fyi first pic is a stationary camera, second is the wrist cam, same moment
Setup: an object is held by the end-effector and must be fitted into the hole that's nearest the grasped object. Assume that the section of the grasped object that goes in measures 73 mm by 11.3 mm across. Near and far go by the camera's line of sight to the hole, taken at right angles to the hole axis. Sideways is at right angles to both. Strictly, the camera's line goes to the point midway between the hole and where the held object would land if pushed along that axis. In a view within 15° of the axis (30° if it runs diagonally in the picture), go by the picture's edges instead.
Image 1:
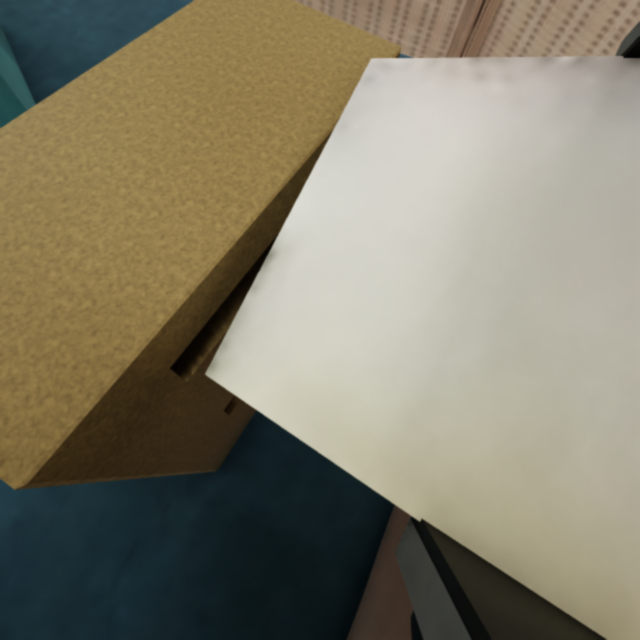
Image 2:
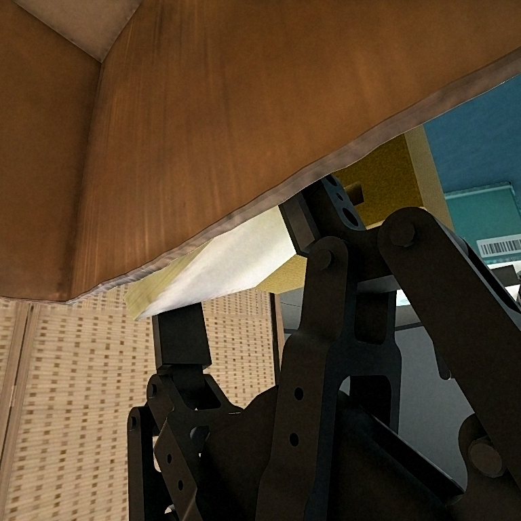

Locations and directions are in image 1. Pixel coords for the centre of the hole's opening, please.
(274, 254)
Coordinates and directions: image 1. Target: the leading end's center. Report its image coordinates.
(303, 222)
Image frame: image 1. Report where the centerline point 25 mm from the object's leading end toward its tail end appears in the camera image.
(417, 255)
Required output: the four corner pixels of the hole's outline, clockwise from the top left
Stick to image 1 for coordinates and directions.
(347, 148), (341, 181), (186, 382), (169, 368)
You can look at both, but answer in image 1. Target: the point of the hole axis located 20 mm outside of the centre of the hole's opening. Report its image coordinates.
(343, 291)
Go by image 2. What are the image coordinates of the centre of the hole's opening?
(299, 218)
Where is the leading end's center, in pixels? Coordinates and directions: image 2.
(293, 242)
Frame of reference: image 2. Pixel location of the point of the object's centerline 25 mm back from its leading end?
(265, 245)
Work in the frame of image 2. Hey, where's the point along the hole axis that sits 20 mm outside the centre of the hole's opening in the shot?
(276, 206)
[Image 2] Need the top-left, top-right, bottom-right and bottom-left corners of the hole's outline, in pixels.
(251, 231), (359, 180), (364, 201), (252, 249)
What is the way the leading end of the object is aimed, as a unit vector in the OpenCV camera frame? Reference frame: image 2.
[0.59, -0.09, 0.80]
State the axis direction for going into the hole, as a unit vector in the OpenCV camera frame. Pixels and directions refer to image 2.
[0.67, 0.22, 0.71]
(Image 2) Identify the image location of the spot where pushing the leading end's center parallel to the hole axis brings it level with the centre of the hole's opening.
(301, 246)
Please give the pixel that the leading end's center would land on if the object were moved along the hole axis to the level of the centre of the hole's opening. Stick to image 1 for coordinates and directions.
(274, 207)
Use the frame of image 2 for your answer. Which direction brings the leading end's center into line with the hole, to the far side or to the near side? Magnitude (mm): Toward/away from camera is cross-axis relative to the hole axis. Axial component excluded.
Far side, 10 mm
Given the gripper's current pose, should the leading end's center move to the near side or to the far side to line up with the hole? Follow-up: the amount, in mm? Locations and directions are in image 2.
Far side, 10 mm
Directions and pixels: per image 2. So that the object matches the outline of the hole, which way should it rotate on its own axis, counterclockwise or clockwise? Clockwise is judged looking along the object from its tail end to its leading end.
Clockwise
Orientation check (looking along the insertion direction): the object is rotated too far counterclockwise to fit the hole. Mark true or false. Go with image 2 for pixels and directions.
True
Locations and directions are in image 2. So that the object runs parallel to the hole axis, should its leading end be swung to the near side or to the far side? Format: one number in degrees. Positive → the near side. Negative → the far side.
14
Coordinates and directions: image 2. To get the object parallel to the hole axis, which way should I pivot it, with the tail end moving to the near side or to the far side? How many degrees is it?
Far side, 14°
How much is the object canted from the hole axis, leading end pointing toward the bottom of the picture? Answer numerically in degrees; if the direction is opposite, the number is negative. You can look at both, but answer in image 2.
-14
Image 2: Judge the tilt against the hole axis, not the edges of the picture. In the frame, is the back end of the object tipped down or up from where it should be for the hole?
down
